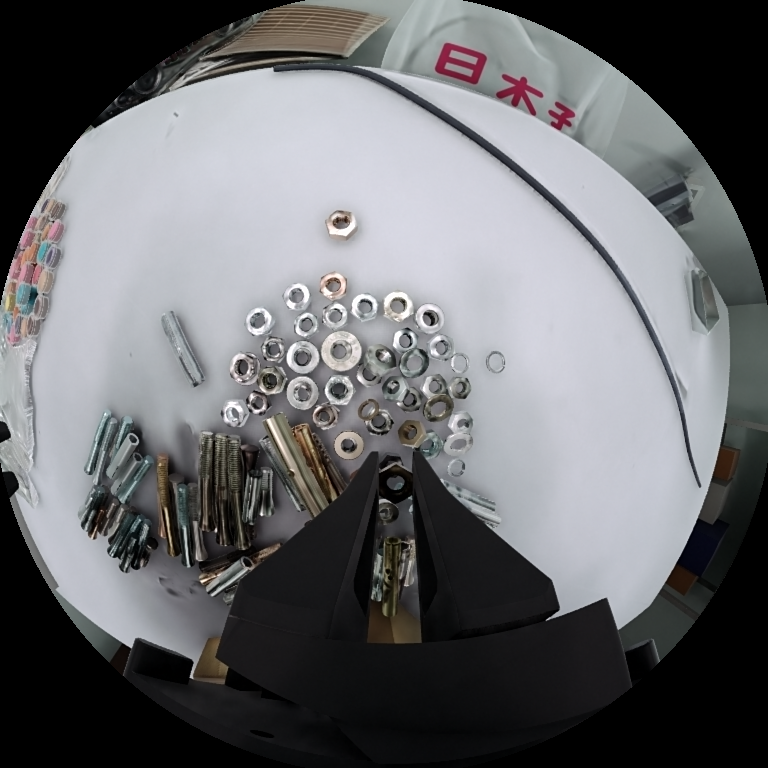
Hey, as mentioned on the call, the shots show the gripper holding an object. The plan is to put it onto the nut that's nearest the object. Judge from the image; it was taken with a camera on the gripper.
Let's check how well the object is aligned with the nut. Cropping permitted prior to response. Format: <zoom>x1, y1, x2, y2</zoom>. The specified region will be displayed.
<zoom>330, 420, 440, 530</zoom>
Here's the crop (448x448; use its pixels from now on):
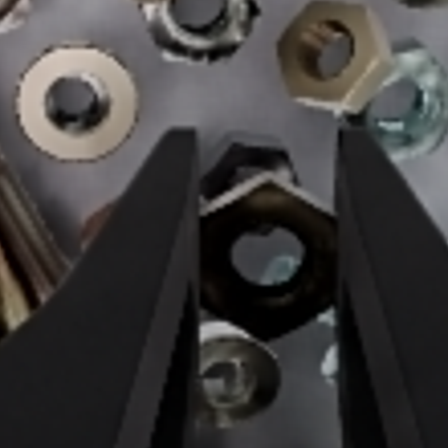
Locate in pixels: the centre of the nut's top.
x=251, y=191
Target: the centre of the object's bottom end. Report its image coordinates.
x=266, y=248
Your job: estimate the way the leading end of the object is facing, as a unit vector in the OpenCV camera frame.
[0.02, 0.14, 0.99]
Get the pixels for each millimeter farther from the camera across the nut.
6.9
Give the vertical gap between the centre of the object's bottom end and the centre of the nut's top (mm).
29.6
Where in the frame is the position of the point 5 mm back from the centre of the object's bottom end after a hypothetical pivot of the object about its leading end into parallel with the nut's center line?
x=274, y=269
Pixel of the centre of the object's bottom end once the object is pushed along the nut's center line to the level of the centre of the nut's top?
x=231, y=154
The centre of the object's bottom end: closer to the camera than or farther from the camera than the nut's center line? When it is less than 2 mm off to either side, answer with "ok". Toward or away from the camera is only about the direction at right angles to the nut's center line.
closer
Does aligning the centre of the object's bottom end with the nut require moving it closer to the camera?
no
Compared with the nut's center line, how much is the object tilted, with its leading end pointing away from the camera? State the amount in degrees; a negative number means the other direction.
+14.4
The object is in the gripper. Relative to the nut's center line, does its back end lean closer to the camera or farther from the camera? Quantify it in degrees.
14.4° closer
